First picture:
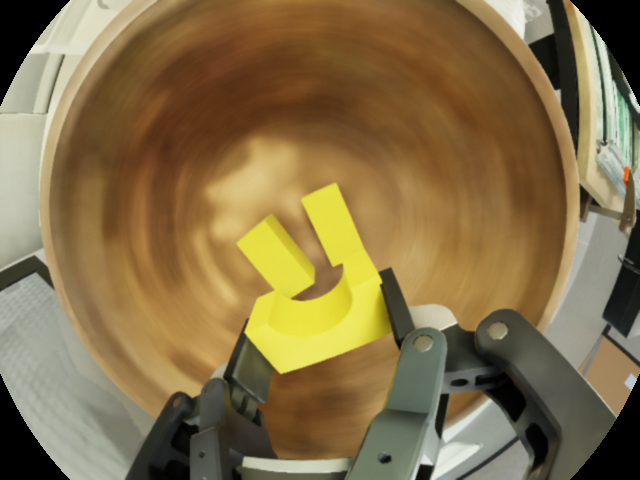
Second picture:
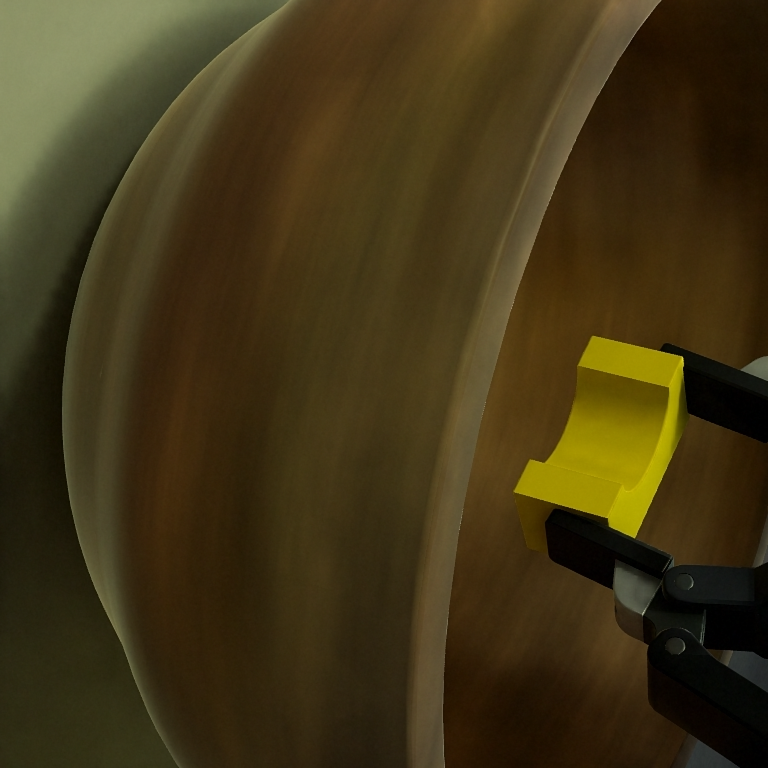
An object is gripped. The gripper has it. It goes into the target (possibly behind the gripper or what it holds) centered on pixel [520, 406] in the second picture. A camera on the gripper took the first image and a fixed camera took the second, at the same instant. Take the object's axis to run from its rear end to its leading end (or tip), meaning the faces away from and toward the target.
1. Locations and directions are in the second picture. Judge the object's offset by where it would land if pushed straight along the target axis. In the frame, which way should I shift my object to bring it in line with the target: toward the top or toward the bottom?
top

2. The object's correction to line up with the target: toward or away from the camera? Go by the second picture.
Toward

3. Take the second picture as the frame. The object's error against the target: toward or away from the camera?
Away
